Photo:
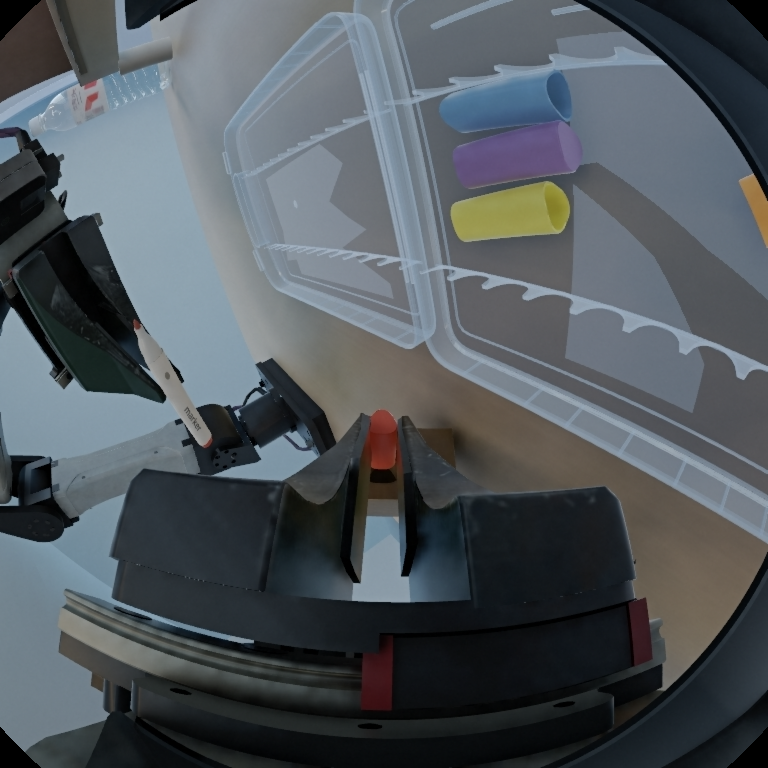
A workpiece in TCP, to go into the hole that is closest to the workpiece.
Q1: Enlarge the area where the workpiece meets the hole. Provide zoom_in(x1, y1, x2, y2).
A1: zoom_in(320, 400, 420, 500)
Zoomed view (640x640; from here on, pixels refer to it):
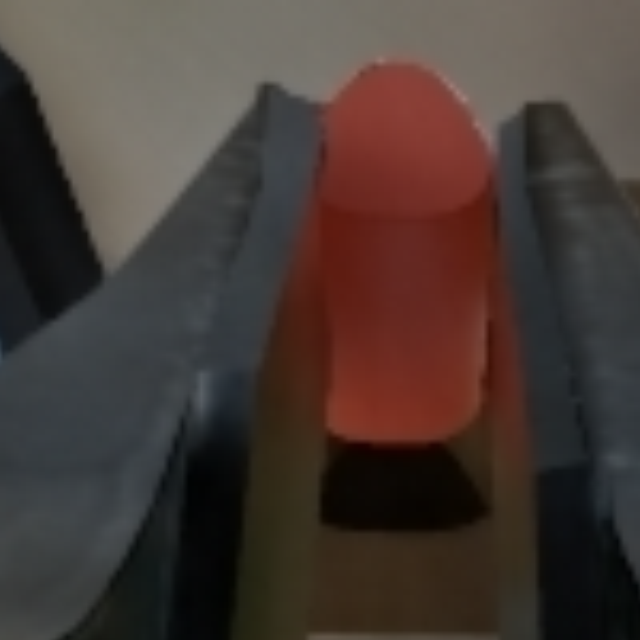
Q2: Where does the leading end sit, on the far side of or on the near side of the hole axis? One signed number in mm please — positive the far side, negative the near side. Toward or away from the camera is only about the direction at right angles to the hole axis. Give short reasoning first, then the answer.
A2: Leading end at [393, 375], hole at [395, 435]
Gap along the axis ≈ 6.1 mm
Pushed straight in, it lands at [393, 410]
Its miss has a component of 24.6 px to the far side
Scale that way ≈ 11.91 px/mm
Offset = 24.6 / 11.91 = 2.1 mm
So: +2.1
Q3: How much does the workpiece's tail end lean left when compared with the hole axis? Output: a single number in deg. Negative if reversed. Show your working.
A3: Leading end at [393, 375]
30 mm back along its center line: [396, 162]
If it were straight, that would be at [392, 159]
The difference has a component of 3.9 px right
At about 16.12 px/mm, that's 3.9 / 16.12 = 0.2 mm
Its tail end leans asin(0.2 / 30) = 0° that way
So: 0
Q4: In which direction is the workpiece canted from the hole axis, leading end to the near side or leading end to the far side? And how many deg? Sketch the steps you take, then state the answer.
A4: Leading end at [393, 375]
30 mm back along its center line: [396, 162]
If it were straight, that would be at [392, 159]
The difference has a component of 3.0 px to the near side
At about 13.66 px/mm, that's 3.0 / 13.66 = 0.2 mm
Its tail end leans asin(0.2 / 30) = 0° that way
So: 0°
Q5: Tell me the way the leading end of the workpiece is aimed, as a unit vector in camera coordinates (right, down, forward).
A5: [-0.01, 0.62, 0.79]
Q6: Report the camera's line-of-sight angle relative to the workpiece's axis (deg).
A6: 26
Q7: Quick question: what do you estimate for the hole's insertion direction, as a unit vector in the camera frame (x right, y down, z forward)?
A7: [0.00, 0.62, 0.78]
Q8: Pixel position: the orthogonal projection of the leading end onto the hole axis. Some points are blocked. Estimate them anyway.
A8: [394, 400]
